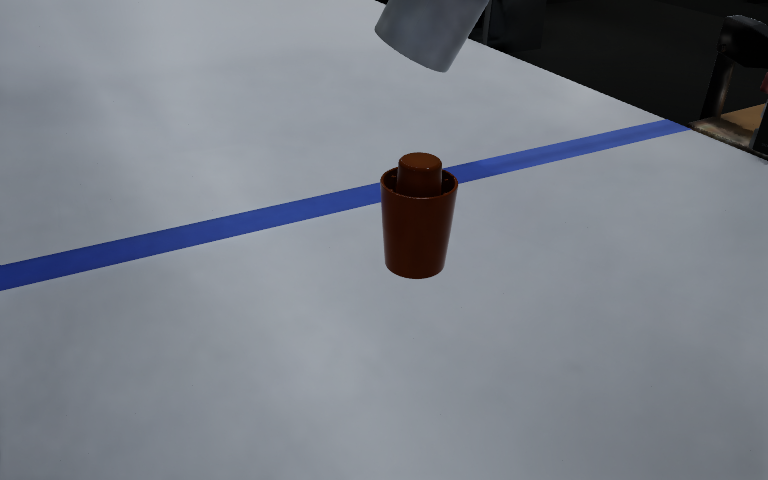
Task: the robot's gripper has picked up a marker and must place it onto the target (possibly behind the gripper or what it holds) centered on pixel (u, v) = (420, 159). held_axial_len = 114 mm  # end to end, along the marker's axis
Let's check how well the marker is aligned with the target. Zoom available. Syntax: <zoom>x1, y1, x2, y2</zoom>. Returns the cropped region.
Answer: <zoom>280, 0, 520, 240</zoom>
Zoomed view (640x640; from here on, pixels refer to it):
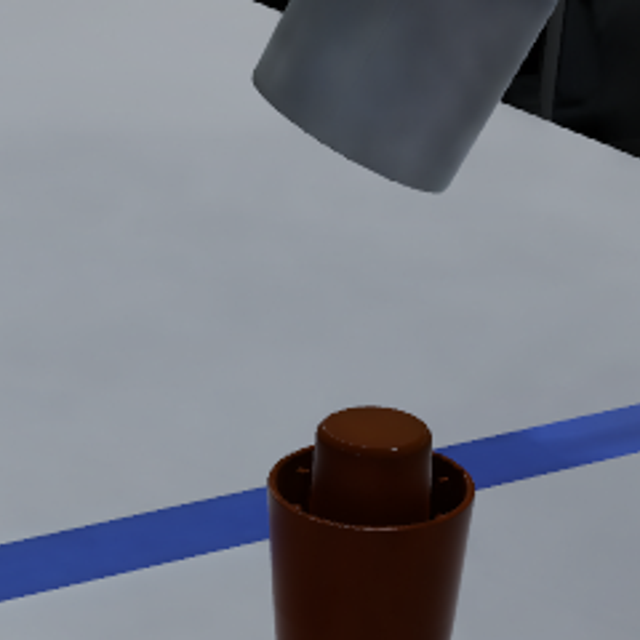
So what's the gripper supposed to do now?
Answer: Swing the marker's upper end 27.1° left and 3.0° toward the camera, pivoting on its bottom. Shift the marker 3.2 mm right and 1.5 mm away from the camera. Then guide it straight on.
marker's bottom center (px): (348, 134)
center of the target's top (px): (374, 426)
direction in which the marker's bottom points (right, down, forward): [-0.48, 0.77, 0.43]
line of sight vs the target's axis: 66.0°
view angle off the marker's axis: 79.0°
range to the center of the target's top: 15.5 cm
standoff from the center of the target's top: 25.2 mm
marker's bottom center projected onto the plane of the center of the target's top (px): (336, 431)
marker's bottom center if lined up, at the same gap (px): (389, 130)
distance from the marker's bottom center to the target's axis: 3.5 mm
